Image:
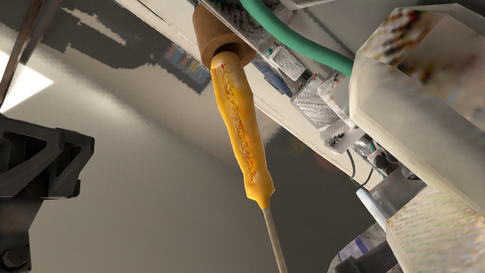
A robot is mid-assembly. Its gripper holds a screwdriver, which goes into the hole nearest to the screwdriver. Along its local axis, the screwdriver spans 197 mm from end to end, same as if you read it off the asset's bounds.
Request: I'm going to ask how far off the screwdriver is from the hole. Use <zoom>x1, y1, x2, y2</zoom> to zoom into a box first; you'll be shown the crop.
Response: <zoom>120, 30, 270, 180</zoom>
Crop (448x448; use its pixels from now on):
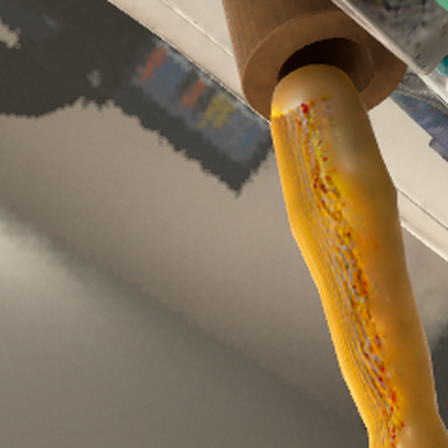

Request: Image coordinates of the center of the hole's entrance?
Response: (327, 74)

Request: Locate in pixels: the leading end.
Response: (310, 84)

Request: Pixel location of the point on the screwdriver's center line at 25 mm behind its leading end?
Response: (334, 174)

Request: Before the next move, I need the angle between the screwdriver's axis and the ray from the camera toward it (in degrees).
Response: 48

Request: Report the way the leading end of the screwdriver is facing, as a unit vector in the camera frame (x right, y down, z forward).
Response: [-0.23, -0.87, 0.43]

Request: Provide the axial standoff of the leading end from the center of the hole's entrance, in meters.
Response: 0.0016

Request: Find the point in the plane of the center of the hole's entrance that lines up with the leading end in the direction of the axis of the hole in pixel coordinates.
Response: (308, 78)

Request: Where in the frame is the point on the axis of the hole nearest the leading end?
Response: (329, 80)

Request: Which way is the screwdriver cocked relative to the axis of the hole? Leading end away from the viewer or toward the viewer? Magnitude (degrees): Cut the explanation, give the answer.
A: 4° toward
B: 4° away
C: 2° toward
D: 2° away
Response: B

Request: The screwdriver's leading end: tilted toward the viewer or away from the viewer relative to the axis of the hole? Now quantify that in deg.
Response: 4° away

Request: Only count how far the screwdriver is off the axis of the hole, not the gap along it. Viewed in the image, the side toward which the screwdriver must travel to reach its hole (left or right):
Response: Right

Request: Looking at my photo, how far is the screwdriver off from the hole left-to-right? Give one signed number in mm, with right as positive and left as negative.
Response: -4.3 mm
